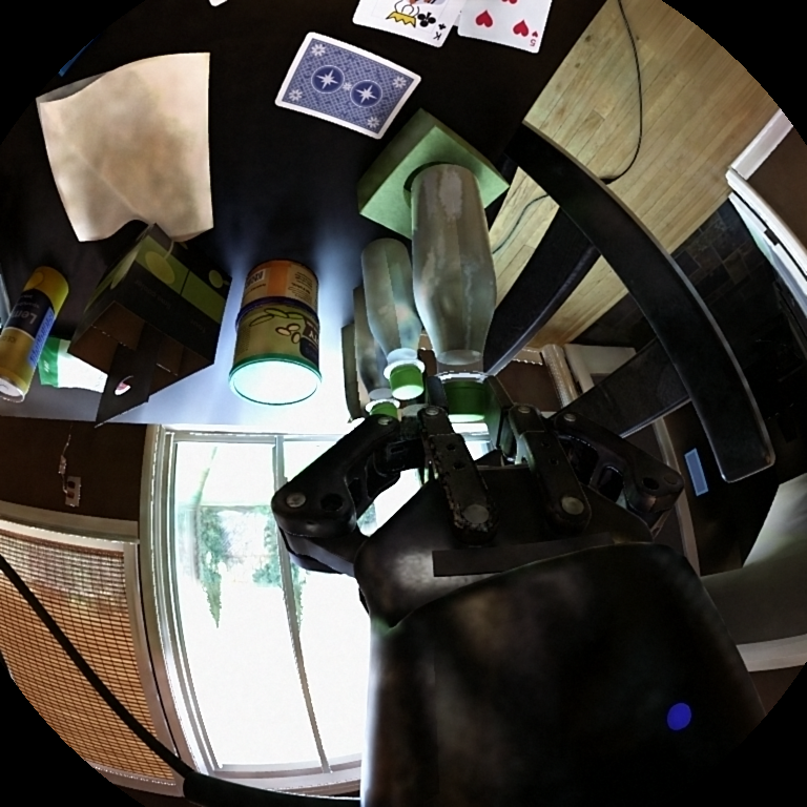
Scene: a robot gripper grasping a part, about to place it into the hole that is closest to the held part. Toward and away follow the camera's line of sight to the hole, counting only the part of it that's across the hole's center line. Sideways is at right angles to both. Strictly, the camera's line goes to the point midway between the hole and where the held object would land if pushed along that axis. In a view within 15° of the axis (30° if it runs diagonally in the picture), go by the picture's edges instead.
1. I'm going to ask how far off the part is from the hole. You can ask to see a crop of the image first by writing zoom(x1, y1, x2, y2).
zoom(280, 60, 680, 460)
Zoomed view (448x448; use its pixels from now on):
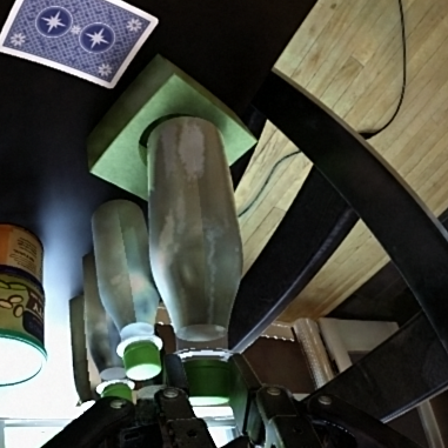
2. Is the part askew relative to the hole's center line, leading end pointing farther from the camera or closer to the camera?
closer
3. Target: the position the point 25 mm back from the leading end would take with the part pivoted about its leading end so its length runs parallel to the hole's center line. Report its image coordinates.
[195, 164]
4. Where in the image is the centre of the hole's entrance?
[175, 146]
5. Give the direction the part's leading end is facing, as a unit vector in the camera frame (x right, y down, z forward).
[0.00, -0.98, 0.20]
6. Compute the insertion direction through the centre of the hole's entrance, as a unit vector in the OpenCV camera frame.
[-0.14, -0.90, 0.41]
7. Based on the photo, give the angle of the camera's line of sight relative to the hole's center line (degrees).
31
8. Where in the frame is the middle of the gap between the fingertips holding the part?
[202, 372]
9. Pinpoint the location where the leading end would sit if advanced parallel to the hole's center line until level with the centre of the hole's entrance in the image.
[183, 140]
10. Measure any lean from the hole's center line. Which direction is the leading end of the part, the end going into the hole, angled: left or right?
right
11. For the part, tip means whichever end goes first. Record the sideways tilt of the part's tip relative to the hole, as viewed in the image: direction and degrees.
Right, 13°
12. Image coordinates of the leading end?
[185, 145]
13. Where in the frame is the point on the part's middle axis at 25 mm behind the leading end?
[188, 171]
